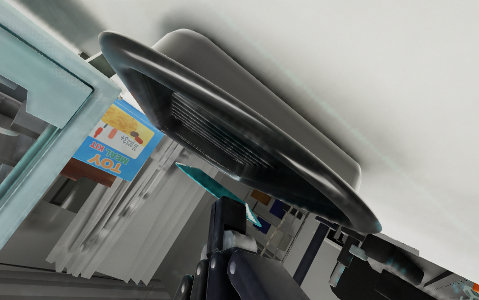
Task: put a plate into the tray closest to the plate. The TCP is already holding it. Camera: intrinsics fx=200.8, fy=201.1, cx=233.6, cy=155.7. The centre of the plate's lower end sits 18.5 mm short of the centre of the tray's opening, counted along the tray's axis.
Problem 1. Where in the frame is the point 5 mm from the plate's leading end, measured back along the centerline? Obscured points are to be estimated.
(220, 190)
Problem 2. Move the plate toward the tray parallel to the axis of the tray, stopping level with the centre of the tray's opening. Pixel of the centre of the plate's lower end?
(233, 170)
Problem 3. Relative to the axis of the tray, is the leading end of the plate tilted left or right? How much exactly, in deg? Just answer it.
Right, 5°
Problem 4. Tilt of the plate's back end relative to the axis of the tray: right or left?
Left
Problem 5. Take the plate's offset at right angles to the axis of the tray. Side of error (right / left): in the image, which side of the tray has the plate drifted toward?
Right
